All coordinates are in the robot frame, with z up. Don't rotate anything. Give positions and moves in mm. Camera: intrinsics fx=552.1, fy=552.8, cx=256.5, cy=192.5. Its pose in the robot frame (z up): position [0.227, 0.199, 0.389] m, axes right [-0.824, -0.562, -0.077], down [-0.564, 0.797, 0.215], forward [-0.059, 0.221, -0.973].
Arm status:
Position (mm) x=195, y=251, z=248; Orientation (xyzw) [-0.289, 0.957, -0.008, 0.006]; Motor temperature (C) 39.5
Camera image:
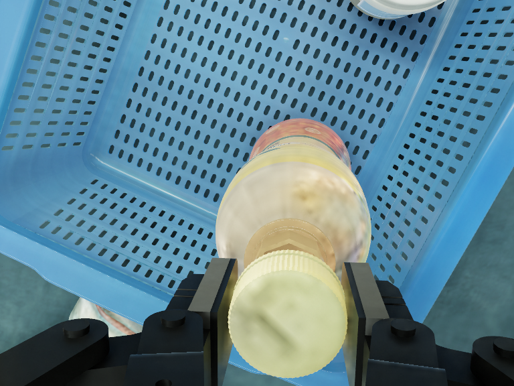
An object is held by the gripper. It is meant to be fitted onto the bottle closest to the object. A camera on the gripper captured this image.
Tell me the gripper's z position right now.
248
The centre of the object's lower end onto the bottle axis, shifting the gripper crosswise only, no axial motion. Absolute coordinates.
x=193, y=255, z=248
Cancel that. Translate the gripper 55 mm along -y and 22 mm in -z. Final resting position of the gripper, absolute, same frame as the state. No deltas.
x=195, y=196, z=226
